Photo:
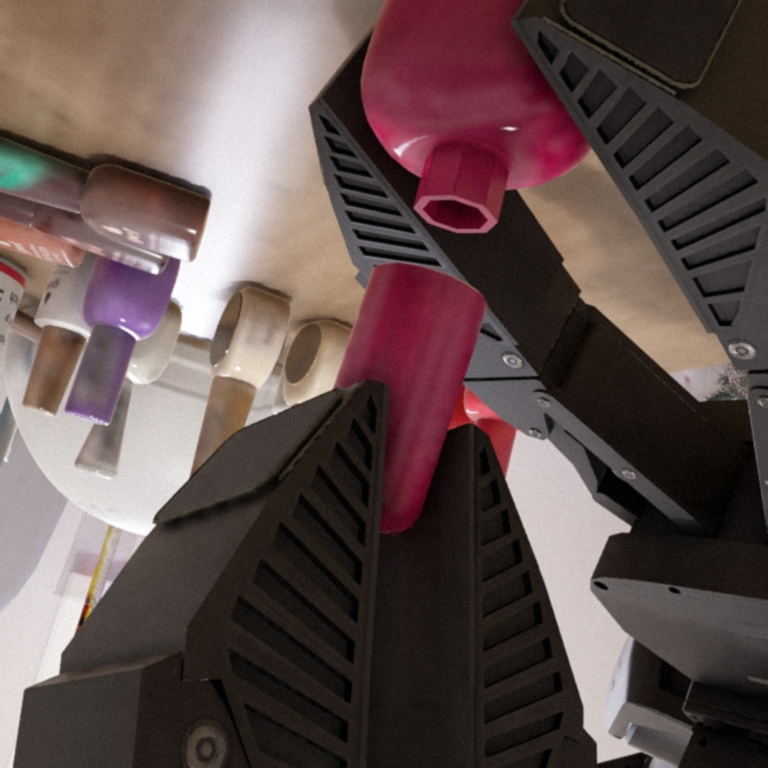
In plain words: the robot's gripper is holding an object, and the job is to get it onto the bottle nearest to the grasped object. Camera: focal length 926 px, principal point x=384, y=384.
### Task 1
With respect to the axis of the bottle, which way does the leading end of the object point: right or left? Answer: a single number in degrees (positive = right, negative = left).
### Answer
4.1
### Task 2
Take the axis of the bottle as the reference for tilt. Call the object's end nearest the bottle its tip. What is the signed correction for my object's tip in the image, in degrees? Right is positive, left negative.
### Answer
-4.1°
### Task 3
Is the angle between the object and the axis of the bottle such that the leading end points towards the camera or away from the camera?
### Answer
Towards
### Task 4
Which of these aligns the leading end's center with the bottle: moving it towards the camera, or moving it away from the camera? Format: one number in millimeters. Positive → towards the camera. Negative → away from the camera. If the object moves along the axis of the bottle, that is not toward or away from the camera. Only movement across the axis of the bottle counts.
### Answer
-6
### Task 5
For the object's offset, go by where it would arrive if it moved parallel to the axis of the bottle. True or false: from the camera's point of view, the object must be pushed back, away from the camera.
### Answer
True
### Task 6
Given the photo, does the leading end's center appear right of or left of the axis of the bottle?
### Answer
Left
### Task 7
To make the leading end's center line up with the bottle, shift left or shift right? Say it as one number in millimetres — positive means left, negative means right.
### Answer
-1
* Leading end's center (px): x=430, y=285
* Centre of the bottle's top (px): x=455, y=215
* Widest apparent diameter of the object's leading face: 121 px
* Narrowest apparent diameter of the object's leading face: 33 px
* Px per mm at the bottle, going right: 6.3
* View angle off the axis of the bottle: 65.5°
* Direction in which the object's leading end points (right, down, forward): [0.31, -0.94, 0.16]
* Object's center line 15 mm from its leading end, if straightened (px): x=407, y=381
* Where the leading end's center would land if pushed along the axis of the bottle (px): x=453, y=197
